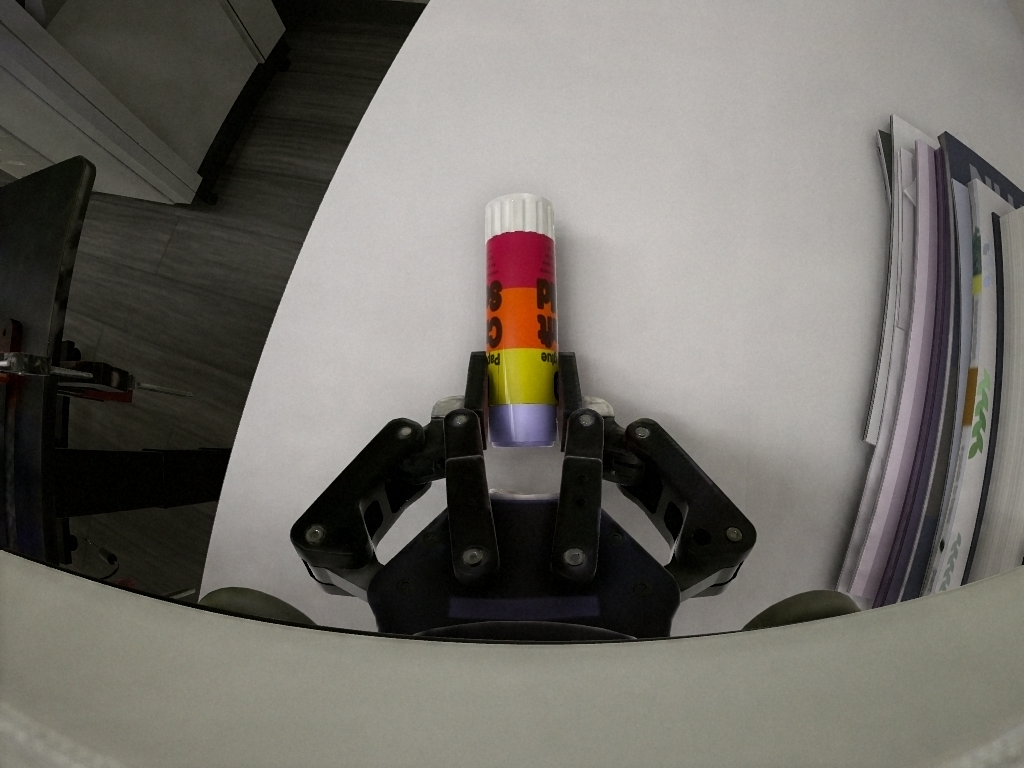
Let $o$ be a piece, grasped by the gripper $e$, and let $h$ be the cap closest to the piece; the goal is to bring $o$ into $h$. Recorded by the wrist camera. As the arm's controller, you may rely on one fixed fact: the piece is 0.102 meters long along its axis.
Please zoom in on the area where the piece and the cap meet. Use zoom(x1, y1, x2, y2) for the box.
zoom(360, 200, 700, 540)
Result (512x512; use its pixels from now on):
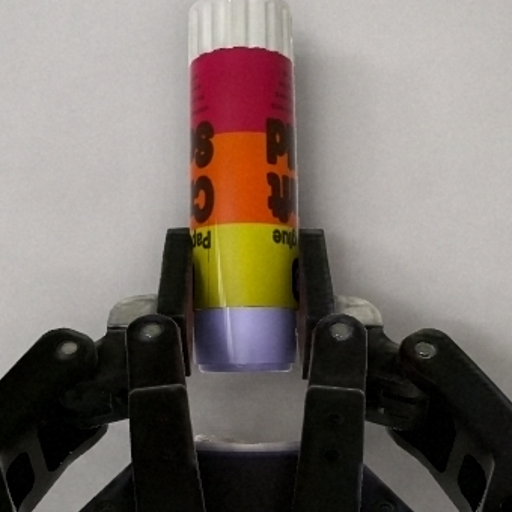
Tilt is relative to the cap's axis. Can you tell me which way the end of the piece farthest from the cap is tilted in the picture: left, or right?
Left
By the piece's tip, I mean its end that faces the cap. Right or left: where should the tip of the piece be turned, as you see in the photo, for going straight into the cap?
left
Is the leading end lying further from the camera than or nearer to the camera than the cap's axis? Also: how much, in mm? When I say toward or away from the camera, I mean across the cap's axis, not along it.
Can't tell exactly from this view: somewhere between 28.0 mm nearer and 5.0 mm nearer. A closer look or another angle would help.
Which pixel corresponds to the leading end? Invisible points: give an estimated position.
[245, 371]
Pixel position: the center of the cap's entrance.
[246, 444]
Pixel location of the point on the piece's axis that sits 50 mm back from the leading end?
[243, 185]
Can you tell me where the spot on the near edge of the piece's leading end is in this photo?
[245, 371]
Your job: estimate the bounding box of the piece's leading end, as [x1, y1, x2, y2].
[199, 371, 292, 372]
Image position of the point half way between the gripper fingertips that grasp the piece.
[244, 255]
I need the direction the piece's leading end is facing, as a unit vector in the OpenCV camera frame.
[0.01, 0.99, -0.12]
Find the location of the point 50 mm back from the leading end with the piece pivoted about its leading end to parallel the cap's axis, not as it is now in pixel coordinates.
[277, 189]
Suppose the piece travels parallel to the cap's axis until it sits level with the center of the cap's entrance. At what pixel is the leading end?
[232, 445]
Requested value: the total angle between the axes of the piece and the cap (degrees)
11°
